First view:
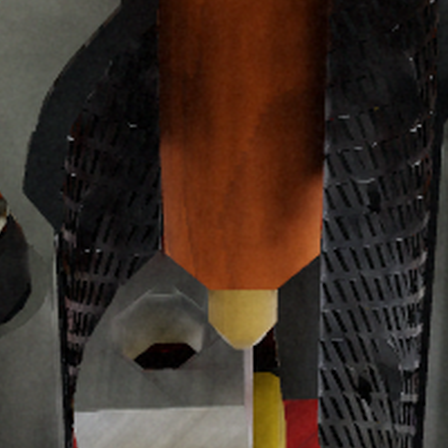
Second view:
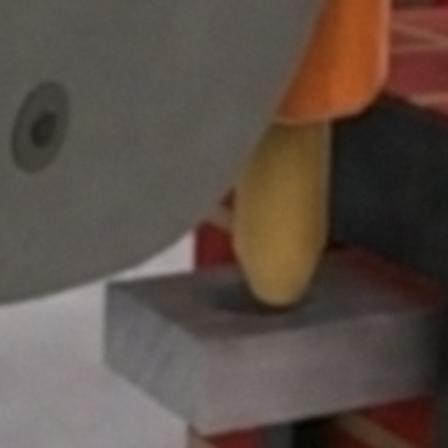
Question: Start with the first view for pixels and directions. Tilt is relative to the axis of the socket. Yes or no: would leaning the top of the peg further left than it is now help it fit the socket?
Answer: yes

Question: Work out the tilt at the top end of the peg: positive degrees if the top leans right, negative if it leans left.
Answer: +4°

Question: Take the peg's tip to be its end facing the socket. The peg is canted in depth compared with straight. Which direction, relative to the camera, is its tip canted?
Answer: Away from the camera

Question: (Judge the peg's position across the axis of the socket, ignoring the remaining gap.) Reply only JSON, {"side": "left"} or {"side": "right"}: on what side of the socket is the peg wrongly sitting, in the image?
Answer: {"side": "right"}

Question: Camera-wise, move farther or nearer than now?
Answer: Farther

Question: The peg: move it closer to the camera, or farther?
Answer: Farther
